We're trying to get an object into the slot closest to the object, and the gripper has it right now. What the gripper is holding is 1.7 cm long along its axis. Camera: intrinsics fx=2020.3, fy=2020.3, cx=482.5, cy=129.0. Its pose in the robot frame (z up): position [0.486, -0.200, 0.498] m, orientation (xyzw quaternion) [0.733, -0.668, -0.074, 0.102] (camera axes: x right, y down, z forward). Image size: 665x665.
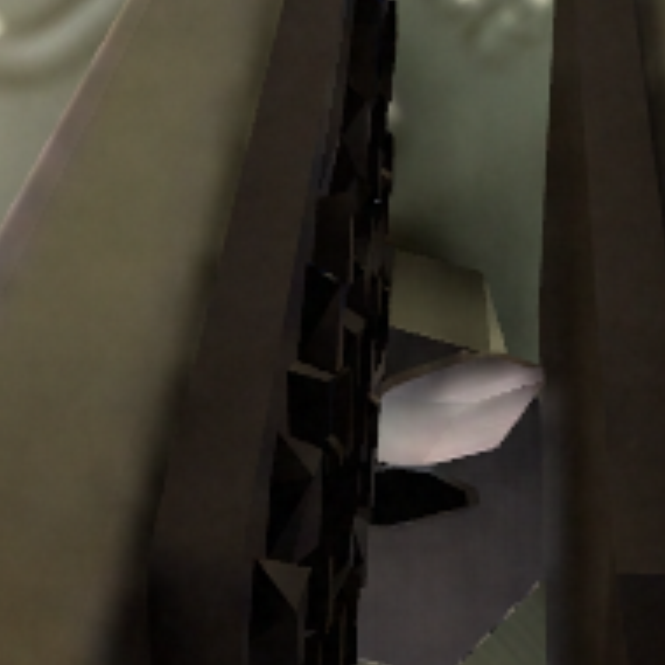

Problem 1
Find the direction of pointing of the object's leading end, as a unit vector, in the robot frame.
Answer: [-0.57, 0.08, -0.82]
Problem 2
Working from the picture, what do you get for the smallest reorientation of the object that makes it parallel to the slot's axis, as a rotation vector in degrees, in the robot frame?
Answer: [-4, -9, 2]
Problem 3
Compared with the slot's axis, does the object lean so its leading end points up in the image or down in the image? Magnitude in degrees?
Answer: down, 9°
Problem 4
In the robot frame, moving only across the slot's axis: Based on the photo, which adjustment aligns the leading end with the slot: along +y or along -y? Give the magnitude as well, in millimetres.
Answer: +y, 1.1 mm
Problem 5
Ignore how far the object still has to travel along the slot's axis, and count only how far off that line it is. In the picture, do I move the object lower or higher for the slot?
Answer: Move it lower in the picture.
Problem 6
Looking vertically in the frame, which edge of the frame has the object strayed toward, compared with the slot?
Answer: The top edge
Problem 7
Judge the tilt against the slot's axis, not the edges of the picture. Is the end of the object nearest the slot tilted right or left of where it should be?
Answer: left
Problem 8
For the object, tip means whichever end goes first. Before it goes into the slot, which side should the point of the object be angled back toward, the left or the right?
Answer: It should be angled back toward the right.
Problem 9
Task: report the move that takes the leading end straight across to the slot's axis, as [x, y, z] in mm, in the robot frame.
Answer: [-2.1, 1.1, 1.0]
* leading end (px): (421, 448)
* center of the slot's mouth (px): (395, 495)
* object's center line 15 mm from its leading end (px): (467, 379)
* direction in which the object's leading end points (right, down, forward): [-0.16, 0.34, 0.93]
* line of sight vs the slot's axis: 1°
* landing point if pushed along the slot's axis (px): (420, 448)
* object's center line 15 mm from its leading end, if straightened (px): (434, 435)
